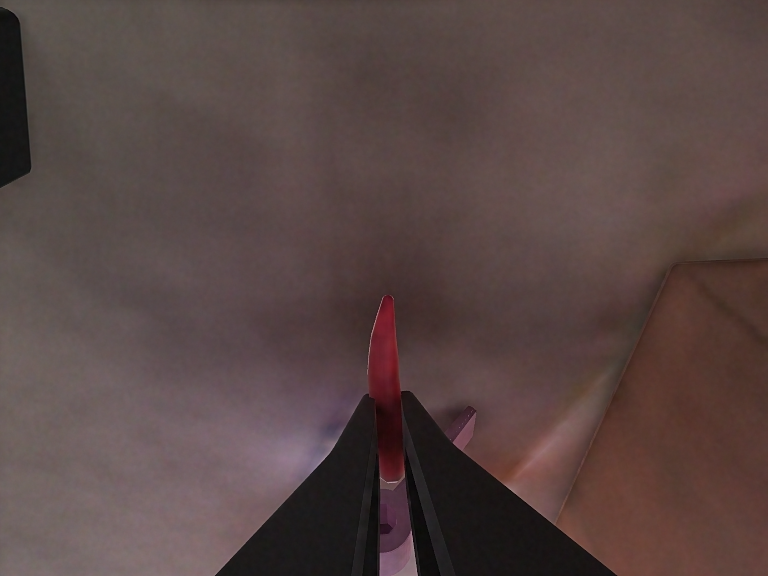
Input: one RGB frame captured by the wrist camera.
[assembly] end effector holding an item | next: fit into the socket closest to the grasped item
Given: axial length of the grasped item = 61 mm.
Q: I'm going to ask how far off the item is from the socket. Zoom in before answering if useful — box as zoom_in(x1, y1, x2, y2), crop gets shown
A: zoom_in(270, 336, 510, 576)
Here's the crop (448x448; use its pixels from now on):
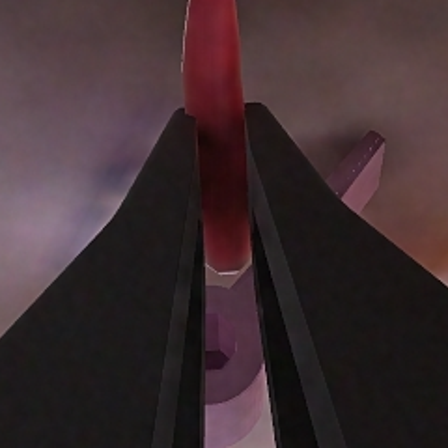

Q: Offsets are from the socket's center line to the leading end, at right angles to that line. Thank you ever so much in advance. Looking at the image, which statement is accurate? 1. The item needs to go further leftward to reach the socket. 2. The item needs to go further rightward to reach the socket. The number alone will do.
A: 1

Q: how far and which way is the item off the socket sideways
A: 4.1 mm right

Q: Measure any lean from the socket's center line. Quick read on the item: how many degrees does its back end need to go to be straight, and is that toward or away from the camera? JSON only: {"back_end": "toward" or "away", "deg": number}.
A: {"back_end": "toward", "deg": 12}

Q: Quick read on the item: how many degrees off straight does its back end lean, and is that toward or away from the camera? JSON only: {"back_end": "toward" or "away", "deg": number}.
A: {"back_end": "away", "deg": 12}

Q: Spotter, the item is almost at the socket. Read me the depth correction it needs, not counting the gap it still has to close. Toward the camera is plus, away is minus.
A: -3.1 mm

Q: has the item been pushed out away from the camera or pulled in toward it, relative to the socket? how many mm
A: pulled in toward the camera, 3.1 mm

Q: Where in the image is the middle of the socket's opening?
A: x=208, y=341

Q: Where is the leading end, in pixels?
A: x=227, y=265

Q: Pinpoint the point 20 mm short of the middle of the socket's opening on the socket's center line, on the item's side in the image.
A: x=204, y=284

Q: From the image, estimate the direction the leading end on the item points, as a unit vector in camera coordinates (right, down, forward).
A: [0.05, 0.91, 0.40]

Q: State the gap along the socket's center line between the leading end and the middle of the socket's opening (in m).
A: 0.0311

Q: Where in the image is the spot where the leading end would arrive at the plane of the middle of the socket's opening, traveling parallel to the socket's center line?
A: x=231, y=357

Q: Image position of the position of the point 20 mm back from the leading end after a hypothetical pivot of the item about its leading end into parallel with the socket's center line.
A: x=225, y=190

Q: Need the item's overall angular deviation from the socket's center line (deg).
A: 12
